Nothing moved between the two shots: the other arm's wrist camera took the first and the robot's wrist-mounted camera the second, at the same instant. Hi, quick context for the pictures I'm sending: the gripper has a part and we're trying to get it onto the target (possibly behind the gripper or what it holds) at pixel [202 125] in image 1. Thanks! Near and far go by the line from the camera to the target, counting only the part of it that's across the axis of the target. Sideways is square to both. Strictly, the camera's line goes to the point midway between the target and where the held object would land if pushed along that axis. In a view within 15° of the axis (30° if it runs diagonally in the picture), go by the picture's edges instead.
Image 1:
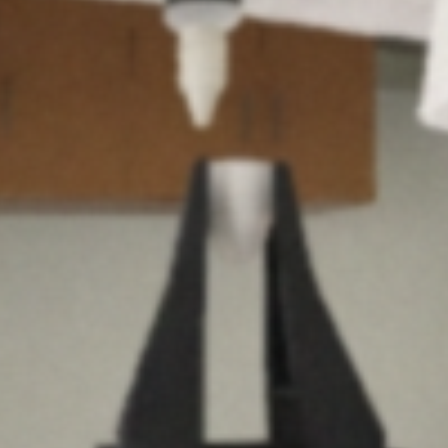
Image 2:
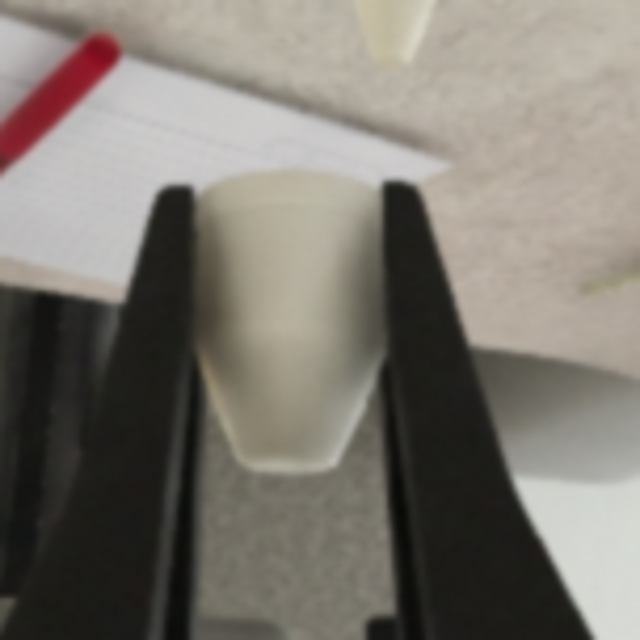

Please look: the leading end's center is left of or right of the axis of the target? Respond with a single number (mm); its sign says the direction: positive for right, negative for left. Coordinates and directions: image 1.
+9.9

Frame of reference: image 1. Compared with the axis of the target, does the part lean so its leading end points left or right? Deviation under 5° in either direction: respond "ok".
ok

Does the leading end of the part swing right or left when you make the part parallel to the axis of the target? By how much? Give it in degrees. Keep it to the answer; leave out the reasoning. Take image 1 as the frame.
1° left

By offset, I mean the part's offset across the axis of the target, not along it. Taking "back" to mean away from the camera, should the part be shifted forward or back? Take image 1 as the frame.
back
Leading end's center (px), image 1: [238, 165]
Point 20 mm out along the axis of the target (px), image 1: [202, 200]
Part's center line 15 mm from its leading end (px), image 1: [237, 223]
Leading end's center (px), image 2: [293, 204]
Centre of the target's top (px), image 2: [391, 62]
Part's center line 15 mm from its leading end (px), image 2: [289, 353]
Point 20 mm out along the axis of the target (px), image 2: [388, 260]
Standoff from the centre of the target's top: 11.9 mm
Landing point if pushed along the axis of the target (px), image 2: [298, 94]
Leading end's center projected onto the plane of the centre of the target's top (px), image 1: [238, 120]
